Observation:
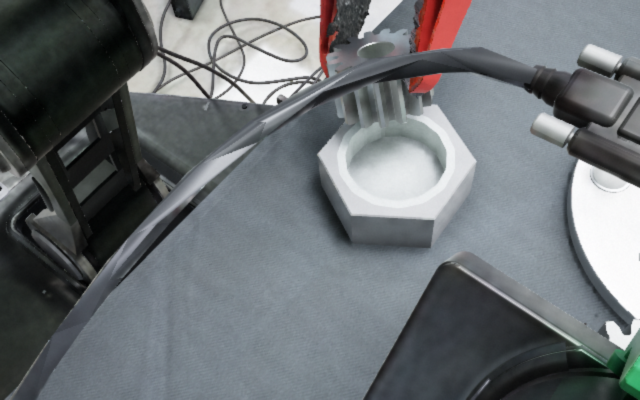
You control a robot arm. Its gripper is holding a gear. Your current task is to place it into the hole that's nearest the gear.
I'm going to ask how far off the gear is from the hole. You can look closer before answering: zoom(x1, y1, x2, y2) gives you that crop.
zoom(260, 0, 540, 280)
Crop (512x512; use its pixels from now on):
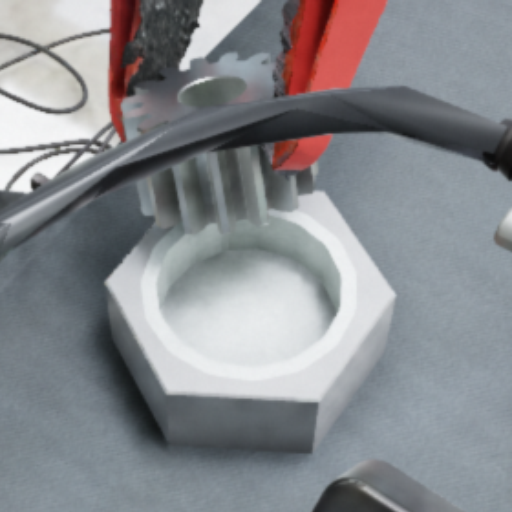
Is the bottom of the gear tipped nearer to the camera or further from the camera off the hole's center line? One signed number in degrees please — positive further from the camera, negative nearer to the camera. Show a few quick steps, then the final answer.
Bottom at (228, 189)
20 mm back along its center line: (215, 112)
If it were straight, that would be at (228, 133)
The difference has a component of 26.6 px further from the camera
At about 3.41 px/mm, that's 26.6 / 3.41 = 7.8 mm
Its upper end leans asin(7.8 / 20) = 23° that way, so its bottom points nearer to the camera
Answer: -23
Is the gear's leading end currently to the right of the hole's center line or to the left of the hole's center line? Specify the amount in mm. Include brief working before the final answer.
Bottom at (228, 189), hole at (248, 287)
Gap along the axis ≈ 11.2 mm
Pushed straight in, it lands at (228, 218)
Its miss has a component of 22.0 px to the left
Scale that way ≈ 4.2 px/mm
Offset = 22.0 / 4.2 = 5.2 mm
Answer: left, 5.2 mm
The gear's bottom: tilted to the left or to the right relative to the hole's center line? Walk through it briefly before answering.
Bottom at (228, 189)
20 mm back along its center line: (215, 112)
If it were straight, that would be at (228, 133)
The difference has a component of 14.3 px to the left
At about 4.47 px/mm, that's 14.3 / 4.47 = 3.2 mm
Its upper end leans asin(3.2 / 20) = 9° that way, so its bottom points to the right
Answer: right
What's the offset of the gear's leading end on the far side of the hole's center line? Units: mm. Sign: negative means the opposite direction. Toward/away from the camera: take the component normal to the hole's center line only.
20.1
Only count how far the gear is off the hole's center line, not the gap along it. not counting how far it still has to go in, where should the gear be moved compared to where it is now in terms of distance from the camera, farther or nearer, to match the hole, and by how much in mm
nearer, 20.1 mm
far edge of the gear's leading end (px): (235, 147)
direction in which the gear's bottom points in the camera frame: [0.20, 0.80, 0.57]
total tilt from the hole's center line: 25°
